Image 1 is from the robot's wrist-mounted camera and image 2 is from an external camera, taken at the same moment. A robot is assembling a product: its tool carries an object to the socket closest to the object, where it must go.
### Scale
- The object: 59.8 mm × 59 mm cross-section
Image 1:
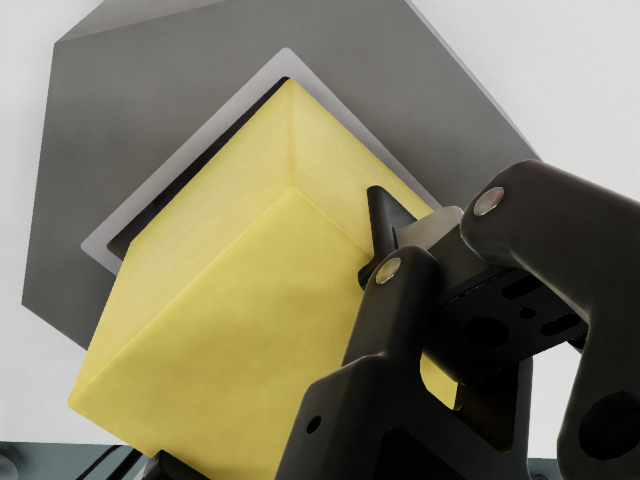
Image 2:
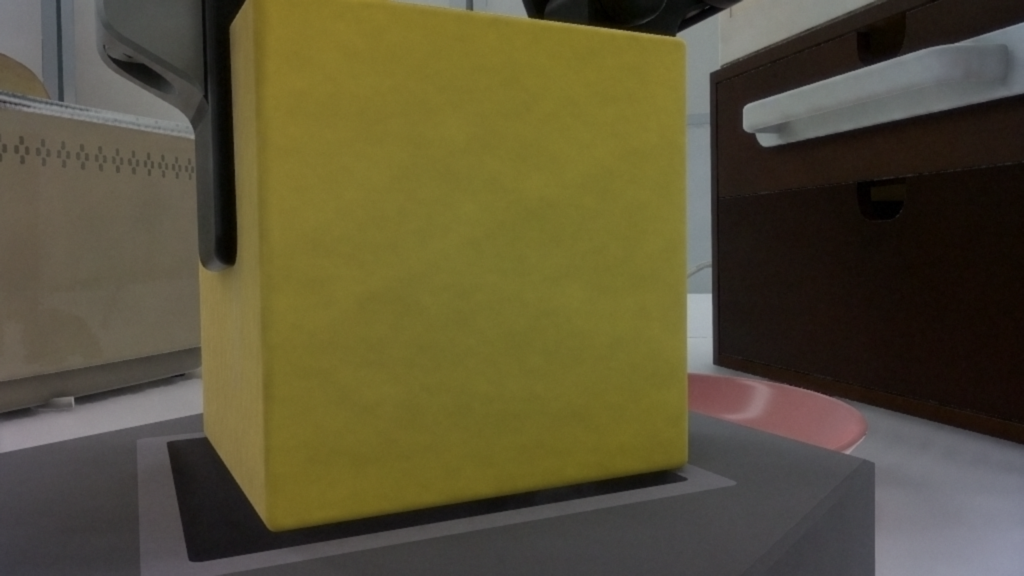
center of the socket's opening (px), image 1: [282, 247]
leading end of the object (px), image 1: [294, 237]
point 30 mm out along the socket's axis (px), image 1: [281, 314]
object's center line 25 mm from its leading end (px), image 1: [295, 289]
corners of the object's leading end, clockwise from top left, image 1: [290, 75], [457, 232], [297, 367], [129, 242]
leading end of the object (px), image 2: [423, 450]
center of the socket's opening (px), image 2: [397, 458]
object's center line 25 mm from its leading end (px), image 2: [421, 294]
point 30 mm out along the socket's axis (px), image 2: [391, 267]
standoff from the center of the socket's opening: 0.6 mm
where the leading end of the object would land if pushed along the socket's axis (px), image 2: [424, 454]
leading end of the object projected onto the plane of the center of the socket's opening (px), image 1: [294, 236]
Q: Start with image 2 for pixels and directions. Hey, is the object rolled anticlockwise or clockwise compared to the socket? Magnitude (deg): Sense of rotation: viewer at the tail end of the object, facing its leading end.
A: 2° anticlockwise
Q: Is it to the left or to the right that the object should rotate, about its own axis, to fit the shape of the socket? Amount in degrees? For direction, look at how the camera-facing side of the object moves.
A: 2° left
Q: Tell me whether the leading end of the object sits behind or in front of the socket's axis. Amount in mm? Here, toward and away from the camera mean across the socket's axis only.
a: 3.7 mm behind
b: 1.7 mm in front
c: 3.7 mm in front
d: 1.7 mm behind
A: d
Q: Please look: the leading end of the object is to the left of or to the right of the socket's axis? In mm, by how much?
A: 4.2 mm right
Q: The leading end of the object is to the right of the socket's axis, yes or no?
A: yes
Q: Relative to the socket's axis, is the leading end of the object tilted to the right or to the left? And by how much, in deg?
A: 1° left
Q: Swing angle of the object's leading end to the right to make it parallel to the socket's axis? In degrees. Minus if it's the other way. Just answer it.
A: +1
